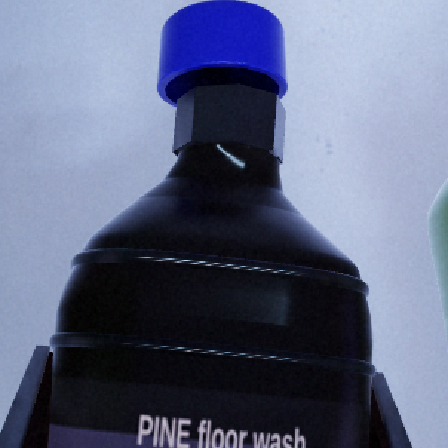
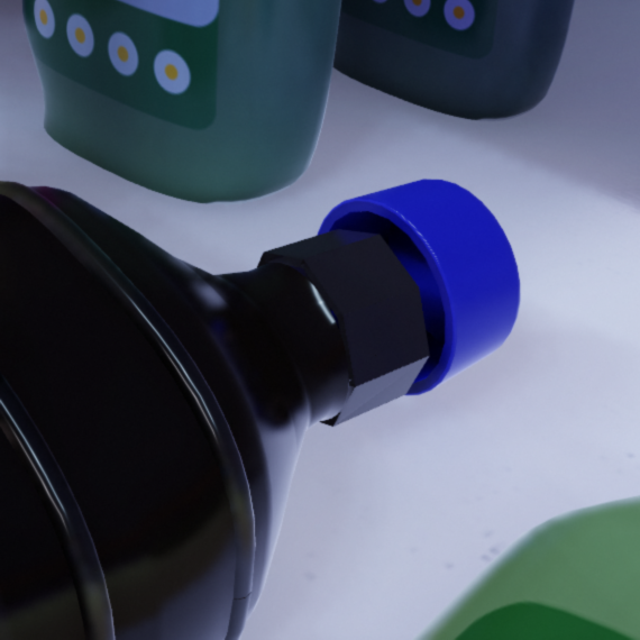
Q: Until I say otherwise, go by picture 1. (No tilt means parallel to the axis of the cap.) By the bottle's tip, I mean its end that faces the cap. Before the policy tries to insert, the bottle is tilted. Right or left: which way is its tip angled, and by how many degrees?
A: Right, 4 degrees
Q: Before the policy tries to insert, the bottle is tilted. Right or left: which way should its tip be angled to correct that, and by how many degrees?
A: Left, 4 degrees
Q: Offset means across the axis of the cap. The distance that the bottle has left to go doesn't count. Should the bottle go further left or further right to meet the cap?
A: left
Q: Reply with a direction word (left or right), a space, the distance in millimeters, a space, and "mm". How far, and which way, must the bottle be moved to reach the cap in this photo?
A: left 2 mm
